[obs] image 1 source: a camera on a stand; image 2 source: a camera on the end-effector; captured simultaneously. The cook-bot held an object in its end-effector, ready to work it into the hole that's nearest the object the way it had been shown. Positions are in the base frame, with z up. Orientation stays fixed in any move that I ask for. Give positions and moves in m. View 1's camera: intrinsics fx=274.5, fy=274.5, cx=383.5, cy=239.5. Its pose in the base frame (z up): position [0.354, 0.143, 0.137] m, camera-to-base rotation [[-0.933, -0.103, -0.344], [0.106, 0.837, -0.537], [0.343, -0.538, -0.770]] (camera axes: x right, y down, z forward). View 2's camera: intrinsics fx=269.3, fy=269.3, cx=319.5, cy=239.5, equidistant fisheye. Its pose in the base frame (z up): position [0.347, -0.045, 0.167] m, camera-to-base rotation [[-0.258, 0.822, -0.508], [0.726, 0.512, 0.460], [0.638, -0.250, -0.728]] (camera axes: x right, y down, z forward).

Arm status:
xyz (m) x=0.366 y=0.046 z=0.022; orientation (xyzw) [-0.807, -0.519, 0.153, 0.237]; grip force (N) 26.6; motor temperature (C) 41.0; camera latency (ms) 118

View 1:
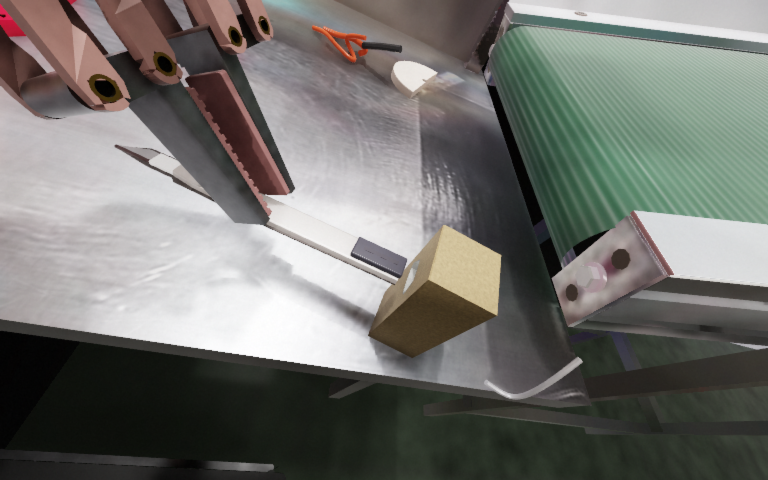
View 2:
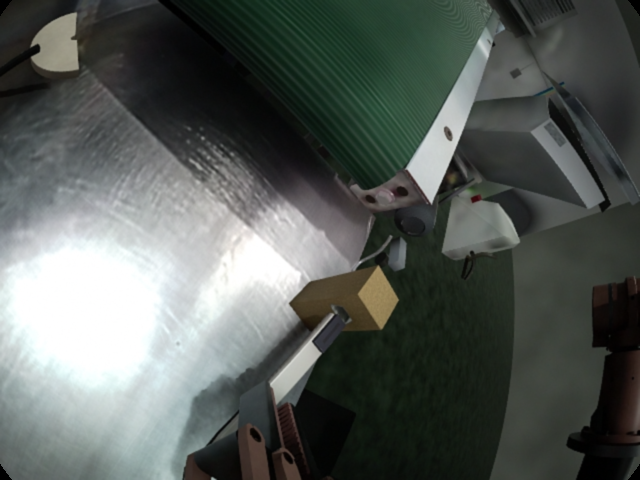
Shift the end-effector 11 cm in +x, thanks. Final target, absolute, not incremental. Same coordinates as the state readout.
x=0.476 y=0.046 z=0.022
